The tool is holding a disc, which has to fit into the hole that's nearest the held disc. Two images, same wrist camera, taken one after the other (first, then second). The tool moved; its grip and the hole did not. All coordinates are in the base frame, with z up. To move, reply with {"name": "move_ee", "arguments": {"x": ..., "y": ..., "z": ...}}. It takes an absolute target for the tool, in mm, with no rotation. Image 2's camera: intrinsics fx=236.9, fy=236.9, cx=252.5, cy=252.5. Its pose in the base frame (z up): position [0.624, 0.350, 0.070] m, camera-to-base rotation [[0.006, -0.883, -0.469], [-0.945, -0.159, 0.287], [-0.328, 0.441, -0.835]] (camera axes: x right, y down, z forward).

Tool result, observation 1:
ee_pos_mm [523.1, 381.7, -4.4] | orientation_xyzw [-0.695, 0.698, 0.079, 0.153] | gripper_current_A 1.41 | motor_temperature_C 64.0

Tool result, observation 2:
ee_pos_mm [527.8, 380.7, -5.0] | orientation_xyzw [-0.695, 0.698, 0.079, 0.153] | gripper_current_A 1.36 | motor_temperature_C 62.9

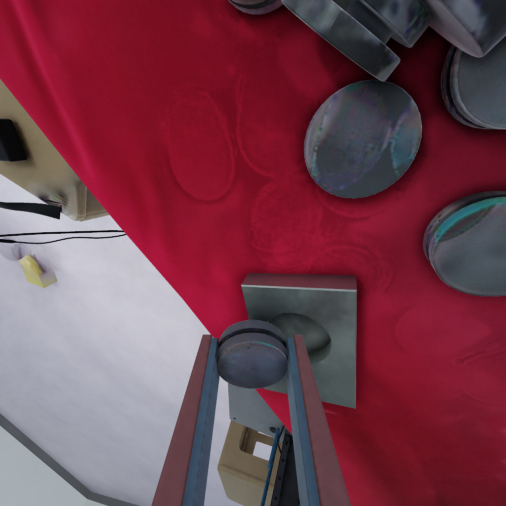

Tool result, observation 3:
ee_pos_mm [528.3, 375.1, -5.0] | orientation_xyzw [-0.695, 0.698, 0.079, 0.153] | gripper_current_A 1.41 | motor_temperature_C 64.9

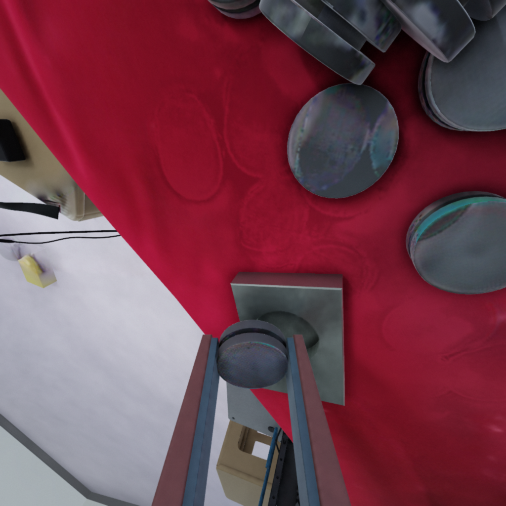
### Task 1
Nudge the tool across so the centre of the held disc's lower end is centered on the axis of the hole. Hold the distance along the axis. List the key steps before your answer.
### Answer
Now at [528.3, 375.1, -5.0]
Move by [-0.1, -14.3, 0.0]
x: 528.3 - 0.1 = 528.2
y: 375.1 - 14.3 = 360.8
z: -5.0 + 0.0 = -5.0
So: {"name": "move_ee", "arguments": {"x": 528.2, "y": 360.8, "z": -5.0}}

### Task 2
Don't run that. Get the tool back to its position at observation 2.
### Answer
{"name": "move_ee", "arguments": {"x": 527.8, "y": 380.7, "z": -5.0}}

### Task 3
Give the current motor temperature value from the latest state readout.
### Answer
64.9 C
